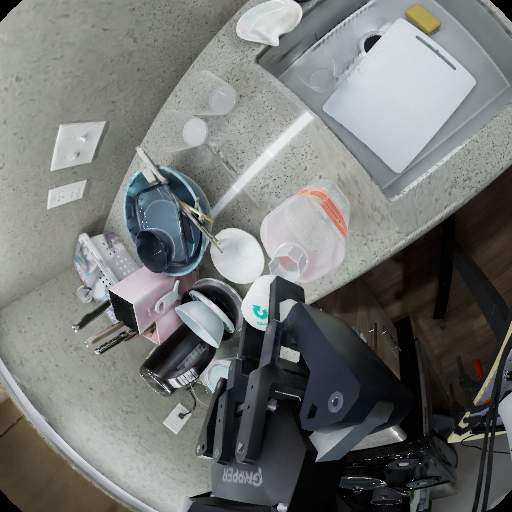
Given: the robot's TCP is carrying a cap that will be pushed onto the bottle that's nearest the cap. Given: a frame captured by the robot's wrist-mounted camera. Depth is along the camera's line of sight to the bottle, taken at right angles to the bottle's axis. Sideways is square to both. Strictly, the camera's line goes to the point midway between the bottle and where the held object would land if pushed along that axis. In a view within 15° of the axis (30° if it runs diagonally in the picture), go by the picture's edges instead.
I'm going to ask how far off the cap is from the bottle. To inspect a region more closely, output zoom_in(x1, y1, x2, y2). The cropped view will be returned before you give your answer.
zoom_in(230, 220, 340, 330)
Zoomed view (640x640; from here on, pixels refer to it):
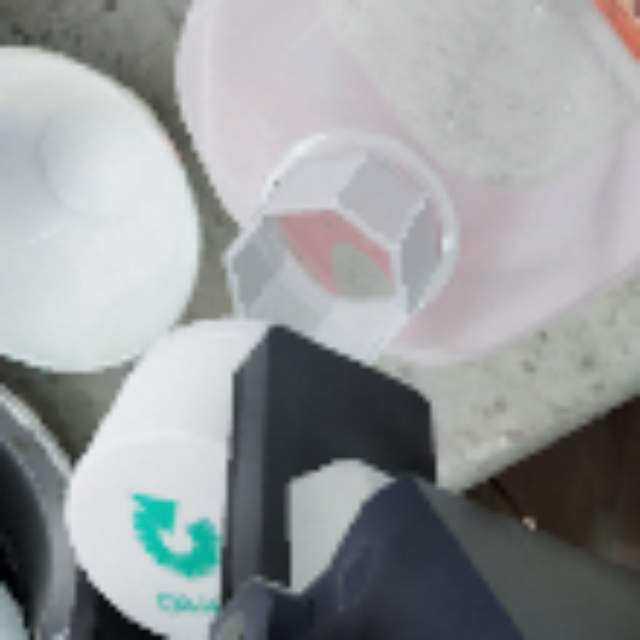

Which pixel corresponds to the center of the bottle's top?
(315, 287)

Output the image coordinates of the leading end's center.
(253, 435)

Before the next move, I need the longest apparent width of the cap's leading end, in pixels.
267

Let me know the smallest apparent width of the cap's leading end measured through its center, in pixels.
212

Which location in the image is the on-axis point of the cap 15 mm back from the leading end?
(213, 504)

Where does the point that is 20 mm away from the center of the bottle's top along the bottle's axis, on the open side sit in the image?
(270, 354)

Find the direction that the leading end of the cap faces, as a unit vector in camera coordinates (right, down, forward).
[0.36, -0.39, 0.85]

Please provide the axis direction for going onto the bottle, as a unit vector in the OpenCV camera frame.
[0.39, -0.38, 0.84]

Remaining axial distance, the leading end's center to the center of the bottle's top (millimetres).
32 mm

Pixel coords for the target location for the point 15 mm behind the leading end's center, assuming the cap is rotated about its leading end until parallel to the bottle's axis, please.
(209, 503)

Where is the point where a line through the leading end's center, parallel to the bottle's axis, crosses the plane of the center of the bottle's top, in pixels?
(326, 318)

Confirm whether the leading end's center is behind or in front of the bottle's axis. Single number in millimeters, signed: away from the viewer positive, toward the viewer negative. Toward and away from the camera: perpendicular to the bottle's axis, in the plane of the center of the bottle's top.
3

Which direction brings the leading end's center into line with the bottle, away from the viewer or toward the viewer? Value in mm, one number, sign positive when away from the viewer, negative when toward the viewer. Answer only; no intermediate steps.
-3

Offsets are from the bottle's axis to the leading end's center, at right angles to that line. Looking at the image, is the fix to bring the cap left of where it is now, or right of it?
The fix is to bring it left.

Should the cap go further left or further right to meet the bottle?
left
